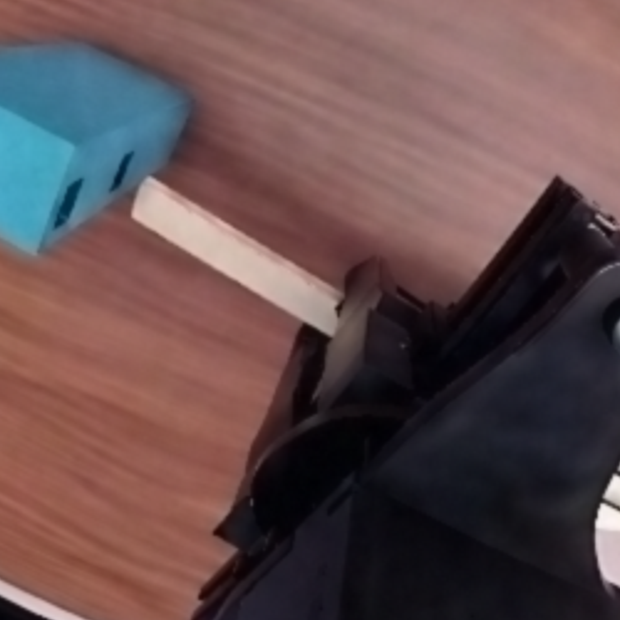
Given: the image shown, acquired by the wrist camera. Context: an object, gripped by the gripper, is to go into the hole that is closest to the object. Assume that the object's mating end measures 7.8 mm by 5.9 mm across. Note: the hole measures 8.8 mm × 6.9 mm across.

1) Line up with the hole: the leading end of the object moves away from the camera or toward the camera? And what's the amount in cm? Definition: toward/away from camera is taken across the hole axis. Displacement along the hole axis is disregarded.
Hard to tell from this view: probably between 0.30 cm toward and 0.70 cm away. A closer look or another angle would help.

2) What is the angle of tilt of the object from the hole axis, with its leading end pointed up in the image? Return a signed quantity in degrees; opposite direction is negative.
+4

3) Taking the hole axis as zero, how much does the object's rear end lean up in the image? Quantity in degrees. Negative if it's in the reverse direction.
-4

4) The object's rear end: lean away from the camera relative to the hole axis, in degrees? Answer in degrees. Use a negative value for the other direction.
+1

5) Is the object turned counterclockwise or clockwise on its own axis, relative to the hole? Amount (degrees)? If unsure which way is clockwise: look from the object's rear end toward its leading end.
Unclear from this view: somewhere between 21° clockwise and 9° counterclockwise. I'd look again from closer, or from another side.

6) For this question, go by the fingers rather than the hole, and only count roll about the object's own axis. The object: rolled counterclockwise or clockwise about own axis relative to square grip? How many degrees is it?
Hard to tell from this view: probably between 31° clockwise and 1° clockwise. A closer look or another angle would help.

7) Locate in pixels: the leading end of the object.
(137, 193)

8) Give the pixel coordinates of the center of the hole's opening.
(121, 171)

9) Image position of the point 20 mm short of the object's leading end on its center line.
(223, 246)

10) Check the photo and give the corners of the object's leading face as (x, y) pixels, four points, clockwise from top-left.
(140, 180), (149, 175), (133, 206), (124, 213)

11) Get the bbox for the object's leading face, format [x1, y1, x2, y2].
[124, 175, 149, 213]

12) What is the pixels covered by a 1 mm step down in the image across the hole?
4.9

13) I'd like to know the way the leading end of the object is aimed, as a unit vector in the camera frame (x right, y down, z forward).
[-0.86, -0.51, -0.05]

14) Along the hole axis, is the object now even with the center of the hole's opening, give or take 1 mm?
No

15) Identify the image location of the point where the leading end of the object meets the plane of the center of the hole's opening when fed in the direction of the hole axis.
(110, 180)
